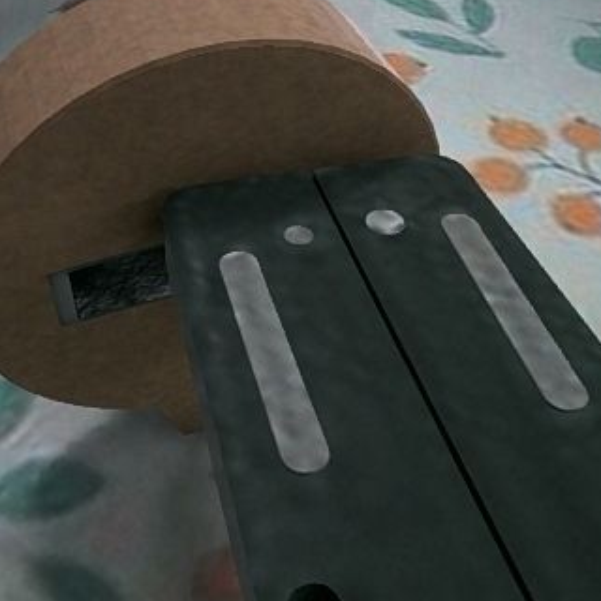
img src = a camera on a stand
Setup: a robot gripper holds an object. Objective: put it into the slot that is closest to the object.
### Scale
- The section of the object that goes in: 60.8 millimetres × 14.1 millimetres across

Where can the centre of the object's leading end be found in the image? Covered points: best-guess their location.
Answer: [307, 196]

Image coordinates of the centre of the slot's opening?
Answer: [216, 258]

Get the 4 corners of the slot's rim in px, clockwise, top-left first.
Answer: [67, 270], [352, 198], [345, 247], [78, 319]

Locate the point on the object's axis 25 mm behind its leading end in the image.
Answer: [348, 280]

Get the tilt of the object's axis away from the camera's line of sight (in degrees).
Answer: 42

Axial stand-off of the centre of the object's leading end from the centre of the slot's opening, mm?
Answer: 4.5 mm

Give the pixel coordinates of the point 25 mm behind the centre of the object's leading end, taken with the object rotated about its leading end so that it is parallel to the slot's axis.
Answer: [360, 286]

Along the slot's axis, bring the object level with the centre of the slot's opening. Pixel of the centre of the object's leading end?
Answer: [299, 181]

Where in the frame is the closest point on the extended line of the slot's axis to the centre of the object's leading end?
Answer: [223, 273]

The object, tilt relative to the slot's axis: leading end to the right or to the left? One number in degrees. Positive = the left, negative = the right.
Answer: -4

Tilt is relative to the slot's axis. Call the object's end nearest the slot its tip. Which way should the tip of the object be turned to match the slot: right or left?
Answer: Left

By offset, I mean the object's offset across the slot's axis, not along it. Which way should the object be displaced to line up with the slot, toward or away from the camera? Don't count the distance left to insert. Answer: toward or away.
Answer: away

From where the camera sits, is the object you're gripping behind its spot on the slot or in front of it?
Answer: In front

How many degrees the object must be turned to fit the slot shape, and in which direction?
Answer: 2° counterclockwise

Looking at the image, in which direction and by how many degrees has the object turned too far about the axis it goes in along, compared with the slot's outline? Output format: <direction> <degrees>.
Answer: clockwise 2

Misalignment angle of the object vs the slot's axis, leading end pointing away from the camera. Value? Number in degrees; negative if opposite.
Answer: 8
